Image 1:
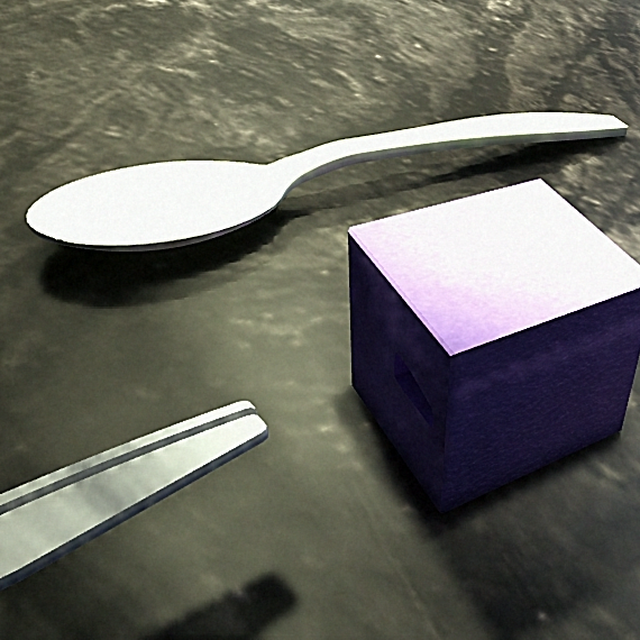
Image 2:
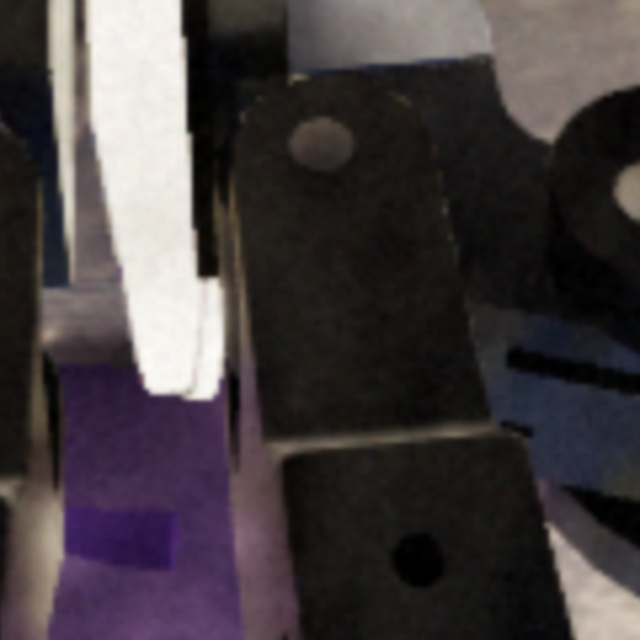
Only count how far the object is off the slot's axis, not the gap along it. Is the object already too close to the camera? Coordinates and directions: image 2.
Yes

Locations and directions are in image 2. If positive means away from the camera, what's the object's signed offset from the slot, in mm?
-1 mm

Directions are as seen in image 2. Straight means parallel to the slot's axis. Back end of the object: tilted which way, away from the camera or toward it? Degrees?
Toward the camera, 2°

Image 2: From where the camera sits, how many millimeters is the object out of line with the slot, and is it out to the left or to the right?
4 mm, to the right

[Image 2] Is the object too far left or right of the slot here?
right

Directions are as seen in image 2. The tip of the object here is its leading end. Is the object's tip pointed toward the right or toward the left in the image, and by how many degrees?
Toward the right, 8°

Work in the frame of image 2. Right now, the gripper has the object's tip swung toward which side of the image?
Right
